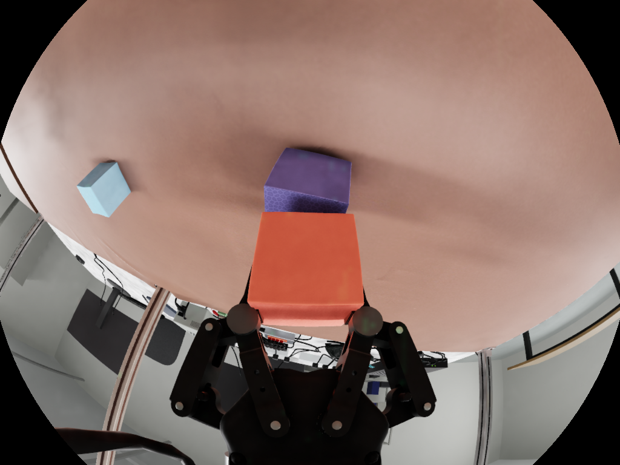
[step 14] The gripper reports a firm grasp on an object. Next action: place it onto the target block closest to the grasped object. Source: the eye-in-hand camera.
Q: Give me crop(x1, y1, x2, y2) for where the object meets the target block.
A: crop(220, 150, 450, 380)
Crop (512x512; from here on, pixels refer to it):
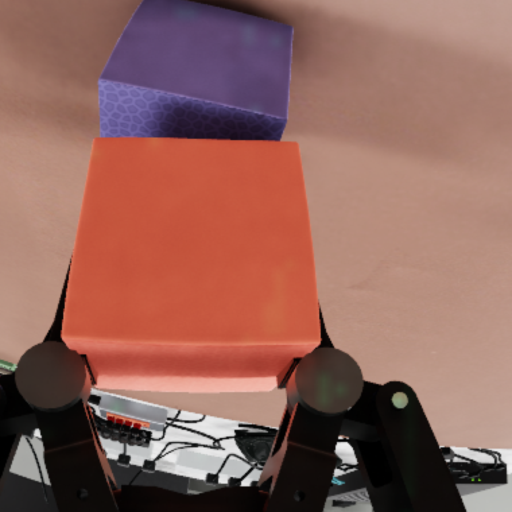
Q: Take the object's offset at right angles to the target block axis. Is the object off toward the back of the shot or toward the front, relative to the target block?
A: Toward the back
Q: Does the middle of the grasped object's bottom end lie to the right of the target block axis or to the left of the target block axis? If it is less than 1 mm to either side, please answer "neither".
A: right
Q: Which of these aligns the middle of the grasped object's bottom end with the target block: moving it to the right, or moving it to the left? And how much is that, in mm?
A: left, 6 mm
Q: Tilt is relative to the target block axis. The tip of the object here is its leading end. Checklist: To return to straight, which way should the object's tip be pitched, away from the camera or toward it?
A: The tip should be pitched 5° away from the camera.
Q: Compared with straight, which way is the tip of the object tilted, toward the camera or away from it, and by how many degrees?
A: Toward the camera, 5°
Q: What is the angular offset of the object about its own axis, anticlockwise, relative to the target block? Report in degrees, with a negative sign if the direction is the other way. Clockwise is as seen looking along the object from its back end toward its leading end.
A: 3
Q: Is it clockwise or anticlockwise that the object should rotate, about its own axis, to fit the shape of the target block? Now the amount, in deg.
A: clockwise, 3°
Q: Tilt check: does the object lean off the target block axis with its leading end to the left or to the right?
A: left
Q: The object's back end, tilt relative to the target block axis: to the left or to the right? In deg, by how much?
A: right, 12°
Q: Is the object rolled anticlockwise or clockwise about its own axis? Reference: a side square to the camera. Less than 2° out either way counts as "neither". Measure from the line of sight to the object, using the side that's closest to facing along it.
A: clockwise
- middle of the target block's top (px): (181, 165)
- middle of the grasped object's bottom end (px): (190, 194)
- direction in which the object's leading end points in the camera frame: [0.00, -0.82, 0.57]
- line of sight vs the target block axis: 47°
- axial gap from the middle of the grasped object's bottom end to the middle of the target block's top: 10 mm
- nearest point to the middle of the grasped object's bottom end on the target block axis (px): (175, 185)
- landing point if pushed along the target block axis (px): (196, 173)
